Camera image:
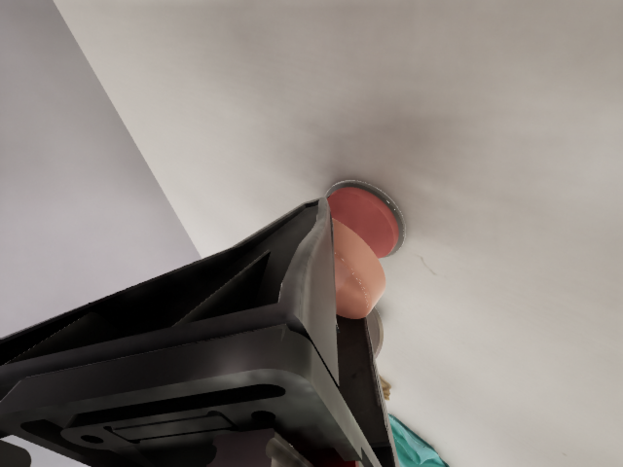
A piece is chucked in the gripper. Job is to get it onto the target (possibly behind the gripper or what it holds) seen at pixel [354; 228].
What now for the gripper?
Shift the piece 0.3 cm to the left and 0.8 cm further from the camera. Then push it straight on.
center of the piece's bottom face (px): [334, 259]
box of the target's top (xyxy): [321, 192, 394, 259]
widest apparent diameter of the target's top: 83 px
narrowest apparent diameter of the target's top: 53 px
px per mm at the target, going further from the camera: 1.1
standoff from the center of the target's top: 3.0 cm
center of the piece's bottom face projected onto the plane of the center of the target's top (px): [364, 224]
